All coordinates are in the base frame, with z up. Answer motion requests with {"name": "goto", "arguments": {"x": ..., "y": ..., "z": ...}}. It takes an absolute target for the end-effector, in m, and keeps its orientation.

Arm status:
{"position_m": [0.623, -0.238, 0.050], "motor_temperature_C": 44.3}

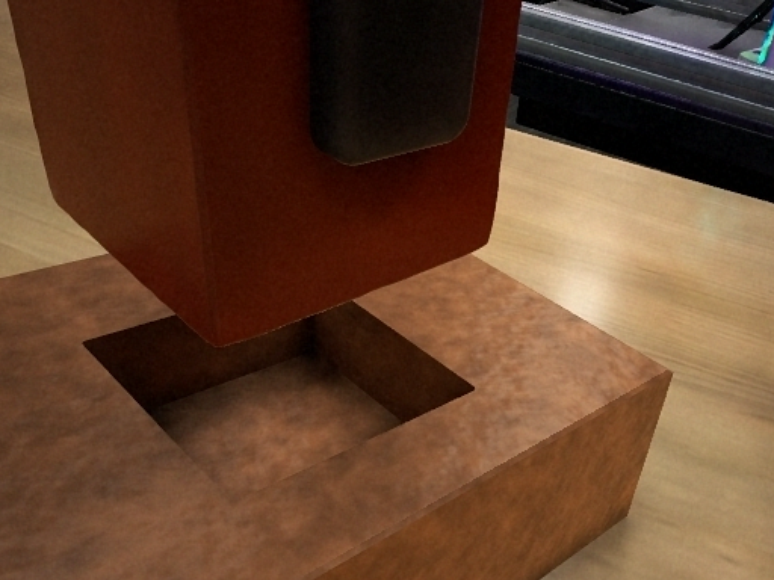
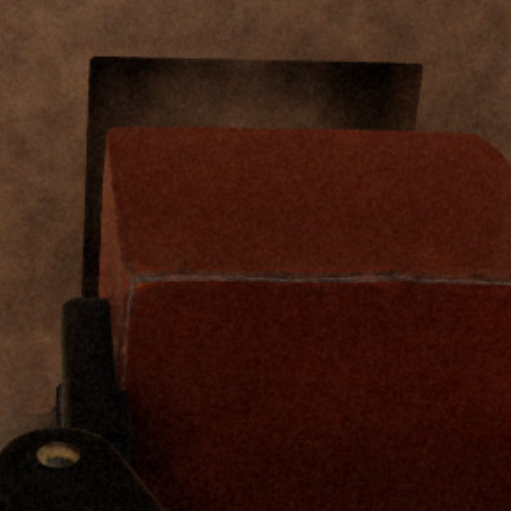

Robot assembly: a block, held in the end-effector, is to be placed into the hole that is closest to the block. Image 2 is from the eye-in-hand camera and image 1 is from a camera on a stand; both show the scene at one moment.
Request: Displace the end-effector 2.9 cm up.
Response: {"name": "goto", "arguments": {"x": 0.623, "y": -0.238, "z": 0.079}}
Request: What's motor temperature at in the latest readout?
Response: 44.3 C
